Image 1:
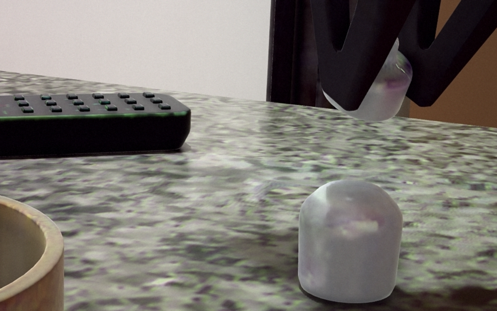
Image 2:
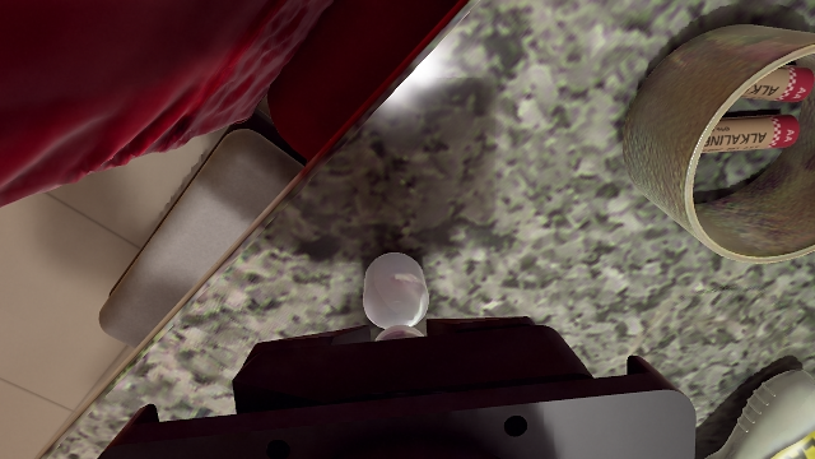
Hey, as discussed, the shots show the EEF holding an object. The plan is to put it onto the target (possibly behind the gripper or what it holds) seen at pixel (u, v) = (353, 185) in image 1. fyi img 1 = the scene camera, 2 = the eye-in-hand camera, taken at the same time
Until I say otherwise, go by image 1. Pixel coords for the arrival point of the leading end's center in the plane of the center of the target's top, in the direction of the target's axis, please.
[353, 185]

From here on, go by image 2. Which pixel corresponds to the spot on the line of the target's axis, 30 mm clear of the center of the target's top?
[401, 362]

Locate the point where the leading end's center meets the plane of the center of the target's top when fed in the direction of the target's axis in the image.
[397, 313]

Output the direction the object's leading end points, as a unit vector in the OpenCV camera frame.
[-0.02, 0.03, 1.00]

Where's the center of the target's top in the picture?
[397, 314]

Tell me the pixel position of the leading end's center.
[400, 353]

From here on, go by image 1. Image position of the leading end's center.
[359, 96]

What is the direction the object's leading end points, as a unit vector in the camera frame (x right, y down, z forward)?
[-0.26, 0.74, 0.62]

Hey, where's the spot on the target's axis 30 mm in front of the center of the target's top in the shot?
[360, 80]

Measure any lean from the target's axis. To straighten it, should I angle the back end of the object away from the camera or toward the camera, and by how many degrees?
Away from the camera, 25 degrees

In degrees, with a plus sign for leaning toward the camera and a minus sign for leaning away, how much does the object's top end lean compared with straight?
+25°

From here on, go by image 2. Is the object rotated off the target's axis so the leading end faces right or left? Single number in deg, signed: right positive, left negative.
0
